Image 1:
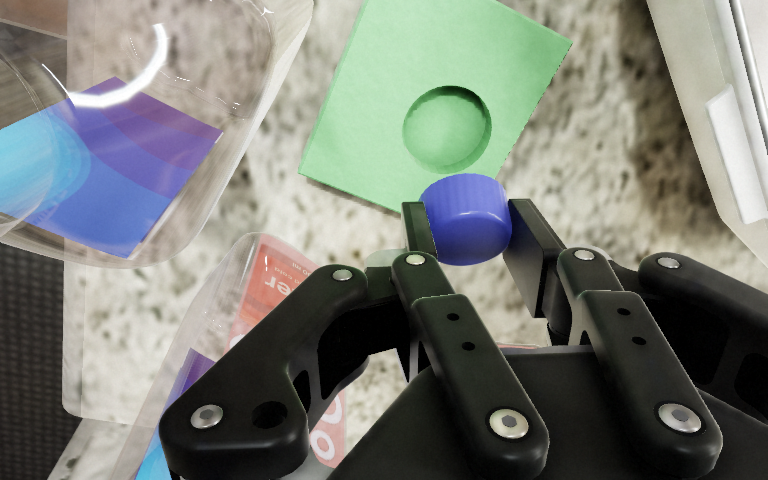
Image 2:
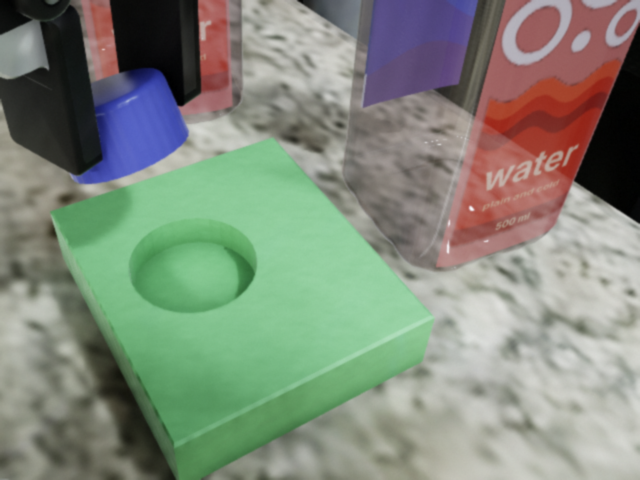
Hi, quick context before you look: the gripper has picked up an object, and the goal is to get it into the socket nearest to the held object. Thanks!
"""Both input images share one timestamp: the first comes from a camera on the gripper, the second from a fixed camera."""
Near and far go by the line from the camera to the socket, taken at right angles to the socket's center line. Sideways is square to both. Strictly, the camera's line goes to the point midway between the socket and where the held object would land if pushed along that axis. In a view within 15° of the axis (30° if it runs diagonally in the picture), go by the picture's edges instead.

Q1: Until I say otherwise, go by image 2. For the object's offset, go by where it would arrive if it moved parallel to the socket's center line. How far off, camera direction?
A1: 11.9 mm too far from the camera.

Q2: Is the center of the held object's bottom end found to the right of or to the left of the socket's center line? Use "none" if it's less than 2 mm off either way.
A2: Left

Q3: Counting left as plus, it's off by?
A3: 12.2 mm

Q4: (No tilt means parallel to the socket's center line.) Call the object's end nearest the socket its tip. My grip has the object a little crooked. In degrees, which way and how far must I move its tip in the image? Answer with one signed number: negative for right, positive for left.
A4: 15.7°

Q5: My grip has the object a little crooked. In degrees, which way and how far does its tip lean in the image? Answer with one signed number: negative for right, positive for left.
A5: -15.7°

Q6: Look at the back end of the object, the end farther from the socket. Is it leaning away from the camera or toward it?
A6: Away

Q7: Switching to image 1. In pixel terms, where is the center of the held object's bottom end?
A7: (461, 204)

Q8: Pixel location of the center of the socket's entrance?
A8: (447, 131)

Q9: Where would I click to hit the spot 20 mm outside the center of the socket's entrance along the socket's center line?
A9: (456, 147)

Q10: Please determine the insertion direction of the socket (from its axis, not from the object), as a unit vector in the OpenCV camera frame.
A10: [-0.06, -0.47, 0.88]

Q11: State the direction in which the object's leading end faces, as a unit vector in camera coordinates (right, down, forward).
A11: [-0.03, -0.80, 0.59]

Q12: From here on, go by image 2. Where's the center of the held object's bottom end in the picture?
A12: (130, 153)

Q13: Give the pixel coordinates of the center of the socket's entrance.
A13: (193, 262)

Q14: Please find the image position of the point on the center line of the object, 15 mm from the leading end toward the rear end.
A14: (105, 97)

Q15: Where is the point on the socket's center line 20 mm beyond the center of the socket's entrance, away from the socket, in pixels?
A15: (188, 209)

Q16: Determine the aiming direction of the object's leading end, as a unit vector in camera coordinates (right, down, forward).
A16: [0.29, 0.83, 0.48]

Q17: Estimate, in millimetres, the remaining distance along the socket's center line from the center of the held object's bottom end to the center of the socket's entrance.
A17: 30.5 mm

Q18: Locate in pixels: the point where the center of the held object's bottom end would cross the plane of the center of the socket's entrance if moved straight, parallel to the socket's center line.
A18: (144, 237)

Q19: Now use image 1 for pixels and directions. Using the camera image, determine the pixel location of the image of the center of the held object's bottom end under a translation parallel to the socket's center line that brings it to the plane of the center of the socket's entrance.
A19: (446, 173)
